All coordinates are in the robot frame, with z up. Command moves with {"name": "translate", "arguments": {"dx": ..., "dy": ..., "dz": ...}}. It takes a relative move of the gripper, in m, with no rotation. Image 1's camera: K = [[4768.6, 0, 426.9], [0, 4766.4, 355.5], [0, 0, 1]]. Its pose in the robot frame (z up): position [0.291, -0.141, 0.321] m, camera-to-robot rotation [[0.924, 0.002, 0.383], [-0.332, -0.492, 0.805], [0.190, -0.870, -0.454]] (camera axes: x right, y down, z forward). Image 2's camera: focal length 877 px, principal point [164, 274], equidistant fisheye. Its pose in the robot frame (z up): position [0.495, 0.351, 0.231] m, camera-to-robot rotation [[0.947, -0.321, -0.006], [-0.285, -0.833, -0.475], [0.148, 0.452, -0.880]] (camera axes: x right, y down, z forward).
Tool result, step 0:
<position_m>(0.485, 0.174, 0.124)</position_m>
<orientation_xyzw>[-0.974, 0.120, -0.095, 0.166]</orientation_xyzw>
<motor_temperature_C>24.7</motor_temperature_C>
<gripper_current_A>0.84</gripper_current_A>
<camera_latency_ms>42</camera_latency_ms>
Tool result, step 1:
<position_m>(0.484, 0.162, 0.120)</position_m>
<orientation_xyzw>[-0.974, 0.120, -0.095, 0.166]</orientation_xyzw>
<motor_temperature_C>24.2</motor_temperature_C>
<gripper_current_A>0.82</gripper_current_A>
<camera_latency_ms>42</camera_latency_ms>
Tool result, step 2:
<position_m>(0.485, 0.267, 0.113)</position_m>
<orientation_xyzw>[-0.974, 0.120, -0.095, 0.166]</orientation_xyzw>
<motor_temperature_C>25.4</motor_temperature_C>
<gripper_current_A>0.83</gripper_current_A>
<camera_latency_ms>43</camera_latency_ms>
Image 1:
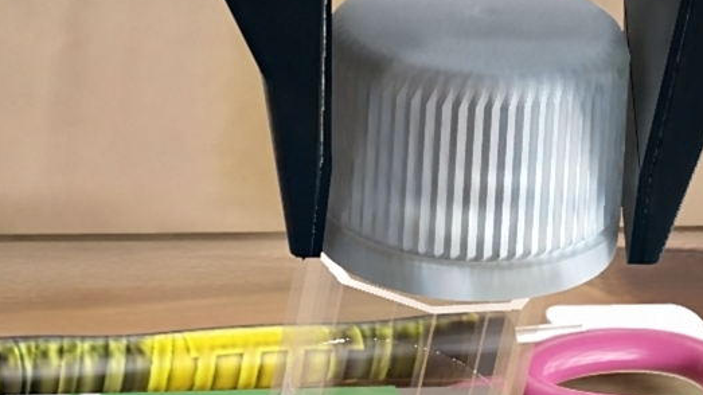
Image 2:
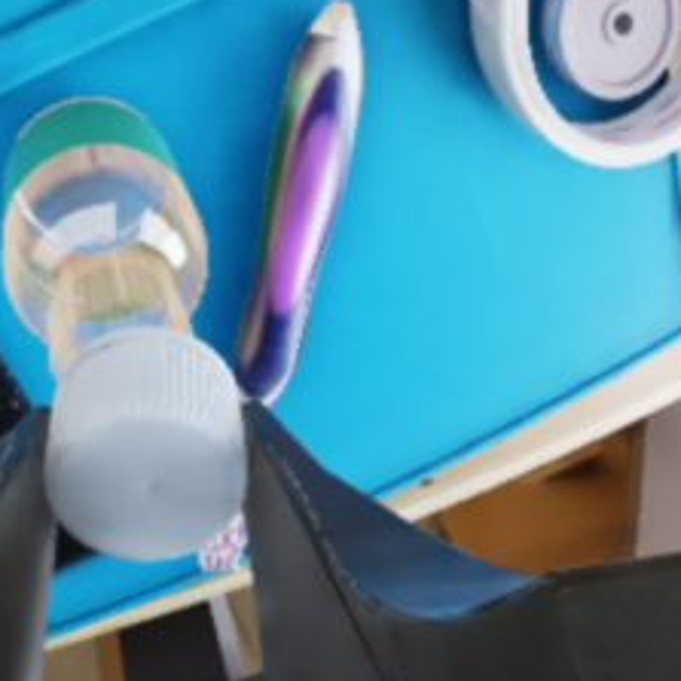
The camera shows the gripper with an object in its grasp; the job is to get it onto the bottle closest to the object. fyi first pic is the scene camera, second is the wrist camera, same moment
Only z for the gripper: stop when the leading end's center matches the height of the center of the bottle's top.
{"name": "translate", "arguments": {"dx": 0.000, "dy": 0.000, "dz": -0.005}}
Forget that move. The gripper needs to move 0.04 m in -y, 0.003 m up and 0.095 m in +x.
{"name": "translate", "arguments": {"dx": 0.095, "dy": -0.040, "dz": 0.003}}
